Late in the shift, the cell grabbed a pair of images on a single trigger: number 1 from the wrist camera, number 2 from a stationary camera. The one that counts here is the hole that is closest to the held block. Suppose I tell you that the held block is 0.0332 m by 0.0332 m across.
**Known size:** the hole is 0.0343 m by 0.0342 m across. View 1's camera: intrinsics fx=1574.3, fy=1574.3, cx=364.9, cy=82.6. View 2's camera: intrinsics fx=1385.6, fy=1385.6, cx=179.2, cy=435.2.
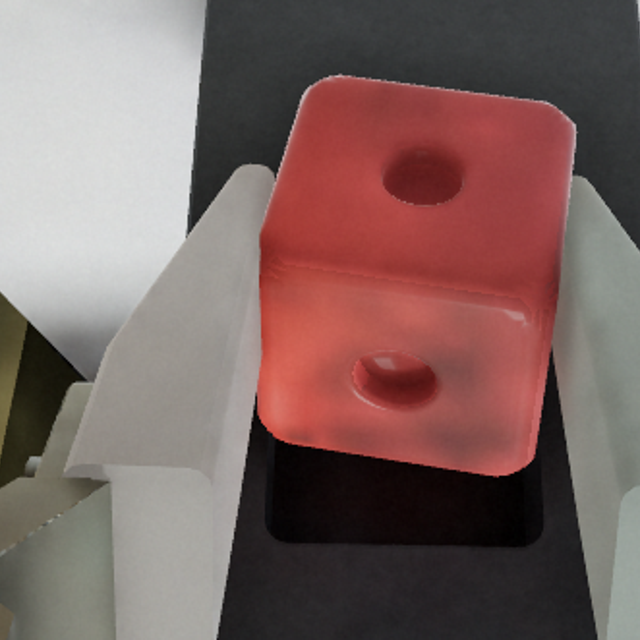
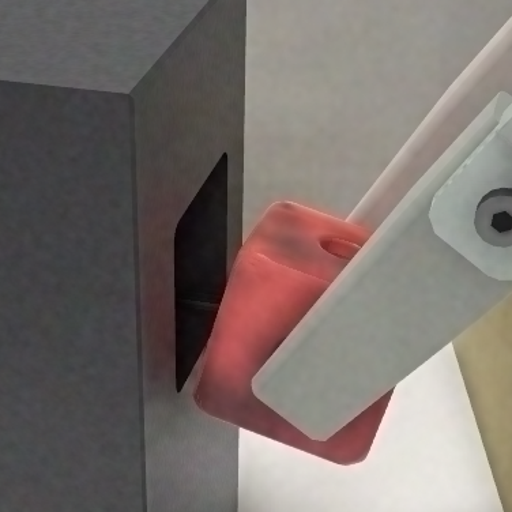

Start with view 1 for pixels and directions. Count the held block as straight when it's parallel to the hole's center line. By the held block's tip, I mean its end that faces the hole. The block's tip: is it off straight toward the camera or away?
Toward, by 14°.
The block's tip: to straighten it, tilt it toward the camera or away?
Away, by 14°.
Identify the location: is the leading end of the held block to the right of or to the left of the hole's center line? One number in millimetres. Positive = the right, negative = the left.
0
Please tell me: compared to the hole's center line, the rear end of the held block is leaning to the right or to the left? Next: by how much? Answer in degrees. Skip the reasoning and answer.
1 degree left
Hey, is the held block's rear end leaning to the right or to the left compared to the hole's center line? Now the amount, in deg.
1 degree left
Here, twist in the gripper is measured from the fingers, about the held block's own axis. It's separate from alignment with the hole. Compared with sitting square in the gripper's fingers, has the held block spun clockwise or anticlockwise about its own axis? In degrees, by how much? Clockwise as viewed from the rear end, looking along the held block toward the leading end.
8 degrees clockwise
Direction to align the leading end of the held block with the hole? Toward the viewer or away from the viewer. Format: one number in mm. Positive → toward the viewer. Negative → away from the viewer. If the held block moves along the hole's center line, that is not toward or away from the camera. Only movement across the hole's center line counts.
5
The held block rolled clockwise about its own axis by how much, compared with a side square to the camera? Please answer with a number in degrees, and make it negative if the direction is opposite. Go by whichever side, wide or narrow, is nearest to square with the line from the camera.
6
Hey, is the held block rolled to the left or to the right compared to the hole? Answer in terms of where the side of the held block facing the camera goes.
left
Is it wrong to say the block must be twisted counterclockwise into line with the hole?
No
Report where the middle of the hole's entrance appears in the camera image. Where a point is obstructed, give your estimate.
[404, 412]
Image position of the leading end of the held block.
[411, 361]
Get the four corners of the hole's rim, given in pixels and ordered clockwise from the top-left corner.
[275, 289], [531, 294], [545, 547], [263, 542]
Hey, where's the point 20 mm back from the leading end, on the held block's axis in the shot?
[418, 253]
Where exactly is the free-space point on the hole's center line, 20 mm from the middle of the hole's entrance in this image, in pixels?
[410, 344]
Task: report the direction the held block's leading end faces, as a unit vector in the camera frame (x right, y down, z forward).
[-0.02, 0.75, 0.66]
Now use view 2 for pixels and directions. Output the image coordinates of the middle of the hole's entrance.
[202, 271]
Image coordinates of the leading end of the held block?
[230, 299]
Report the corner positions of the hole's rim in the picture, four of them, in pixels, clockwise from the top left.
[227, 146], [226, 306], [176, 399], [173, 228]
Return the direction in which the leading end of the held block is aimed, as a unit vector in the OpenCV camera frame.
[-0.93, -0.35, 0.09]
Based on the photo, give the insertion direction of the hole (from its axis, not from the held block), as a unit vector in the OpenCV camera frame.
[-0.96, -0.16, 0.24]
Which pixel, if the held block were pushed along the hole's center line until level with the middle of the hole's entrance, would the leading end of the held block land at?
[201, 294]
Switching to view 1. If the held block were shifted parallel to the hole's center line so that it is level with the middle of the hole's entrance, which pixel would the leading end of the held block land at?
[410, 379]
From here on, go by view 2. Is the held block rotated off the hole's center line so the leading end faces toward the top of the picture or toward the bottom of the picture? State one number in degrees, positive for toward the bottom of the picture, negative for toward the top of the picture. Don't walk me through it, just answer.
-12
